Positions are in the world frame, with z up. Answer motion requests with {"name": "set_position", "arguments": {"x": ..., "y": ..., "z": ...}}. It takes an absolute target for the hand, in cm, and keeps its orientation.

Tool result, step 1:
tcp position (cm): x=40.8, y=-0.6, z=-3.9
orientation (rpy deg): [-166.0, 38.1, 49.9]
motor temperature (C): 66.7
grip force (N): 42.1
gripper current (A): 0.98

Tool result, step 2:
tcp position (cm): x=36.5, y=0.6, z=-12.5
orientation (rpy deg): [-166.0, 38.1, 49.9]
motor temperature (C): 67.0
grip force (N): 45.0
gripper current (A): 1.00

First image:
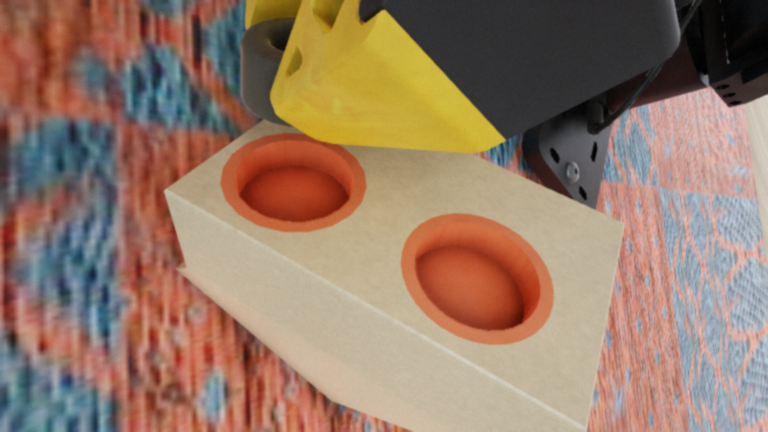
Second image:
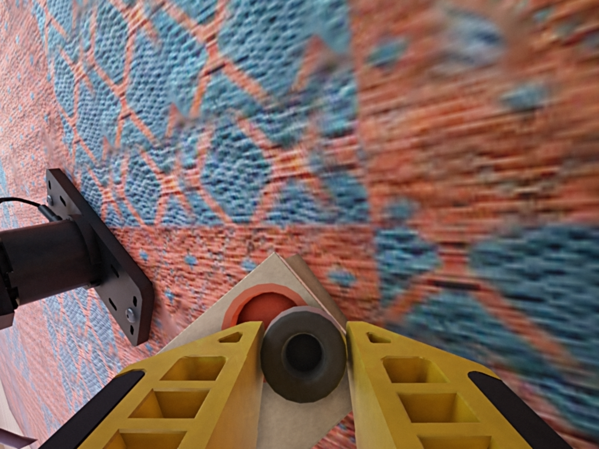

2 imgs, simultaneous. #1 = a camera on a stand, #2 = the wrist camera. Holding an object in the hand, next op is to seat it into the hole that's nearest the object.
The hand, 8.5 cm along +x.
{"name": "set_position", "arguments": {"x": 45.0, "y": 0.6, "z": -12.5}}
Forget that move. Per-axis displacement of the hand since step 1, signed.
x=-4.3, y=1.2, z=-8.6
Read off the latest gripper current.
1.00 A
